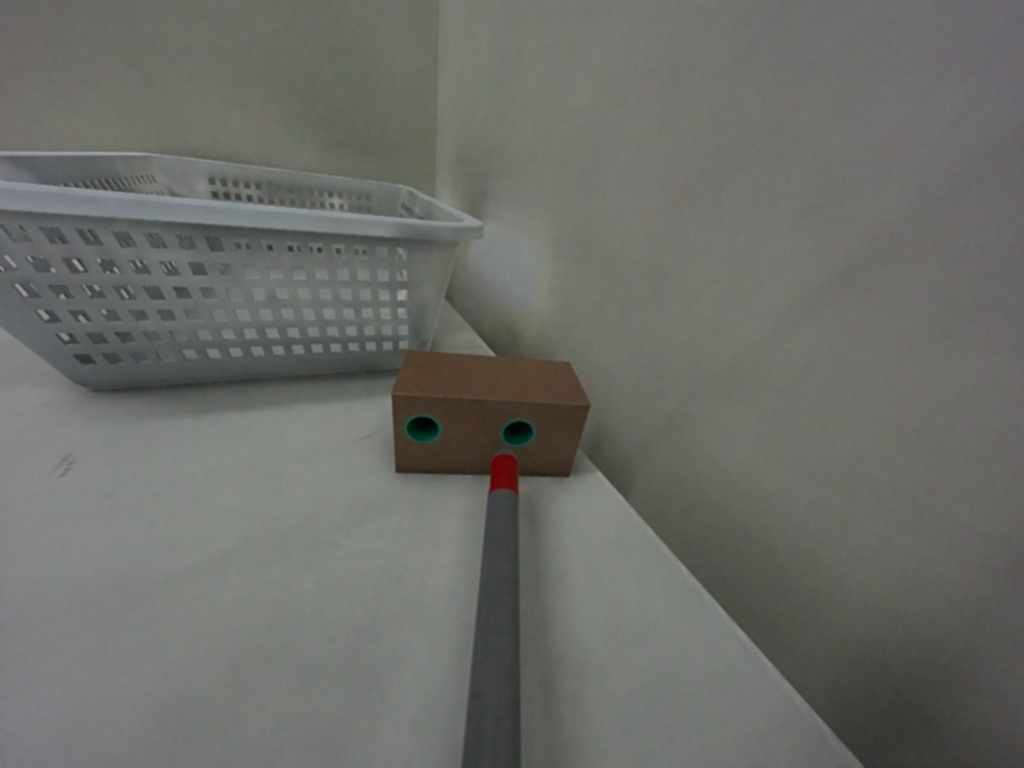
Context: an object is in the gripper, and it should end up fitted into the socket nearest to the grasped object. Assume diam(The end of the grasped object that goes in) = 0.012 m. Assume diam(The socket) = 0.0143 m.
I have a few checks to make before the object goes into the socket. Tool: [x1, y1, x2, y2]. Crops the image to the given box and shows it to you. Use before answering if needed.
[420, 400, 600, 580]
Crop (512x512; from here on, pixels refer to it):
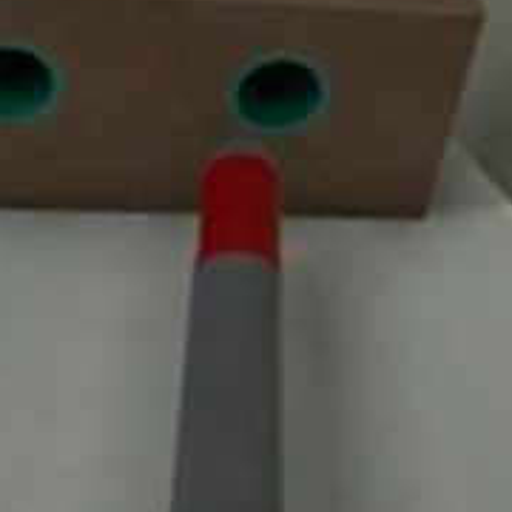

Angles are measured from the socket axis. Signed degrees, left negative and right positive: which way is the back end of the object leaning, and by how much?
-6°

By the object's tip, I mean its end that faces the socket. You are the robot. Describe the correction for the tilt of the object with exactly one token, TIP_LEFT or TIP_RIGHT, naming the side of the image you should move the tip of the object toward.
TIP_LEFT

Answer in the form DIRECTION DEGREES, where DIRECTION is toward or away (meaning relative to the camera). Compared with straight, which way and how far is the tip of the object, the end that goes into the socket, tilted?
away 5

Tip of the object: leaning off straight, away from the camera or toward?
Away

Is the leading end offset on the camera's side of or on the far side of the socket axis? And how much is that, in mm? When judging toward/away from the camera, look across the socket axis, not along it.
camera's side, 1.2 mm

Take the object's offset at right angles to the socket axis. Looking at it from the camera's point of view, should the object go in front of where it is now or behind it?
behind

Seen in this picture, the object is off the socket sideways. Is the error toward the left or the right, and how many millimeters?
Toward the left, 7.2 mm

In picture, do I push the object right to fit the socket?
Yes
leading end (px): (242, 154)
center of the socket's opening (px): (279, 94)
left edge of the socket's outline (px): (237, 100)
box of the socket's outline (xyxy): [236, 60, 321, 127]
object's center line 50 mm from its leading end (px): (229, 446)
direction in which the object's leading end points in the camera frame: [0.01, -0.46, 0.89]
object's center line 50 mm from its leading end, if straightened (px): (277, 463)
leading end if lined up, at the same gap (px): (289, 153)
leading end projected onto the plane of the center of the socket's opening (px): (236, 95)
